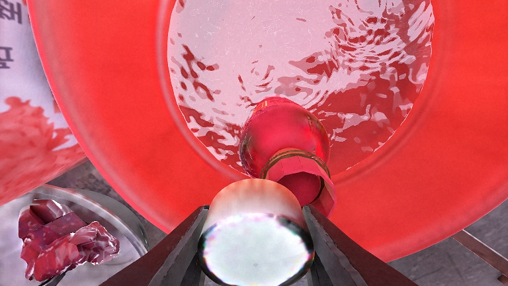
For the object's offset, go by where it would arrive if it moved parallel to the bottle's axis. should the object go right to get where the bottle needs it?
yes
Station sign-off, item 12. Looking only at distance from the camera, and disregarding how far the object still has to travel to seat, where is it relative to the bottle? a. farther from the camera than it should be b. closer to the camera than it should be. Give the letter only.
b
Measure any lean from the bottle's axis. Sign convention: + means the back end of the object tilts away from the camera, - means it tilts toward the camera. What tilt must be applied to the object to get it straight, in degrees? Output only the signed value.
-4.5
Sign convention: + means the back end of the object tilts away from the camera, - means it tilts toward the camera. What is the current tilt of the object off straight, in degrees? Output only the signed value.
+4.5
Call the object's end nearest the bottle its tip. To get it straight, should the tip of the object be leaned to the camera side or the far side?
Lean it 4.5° to the far side.
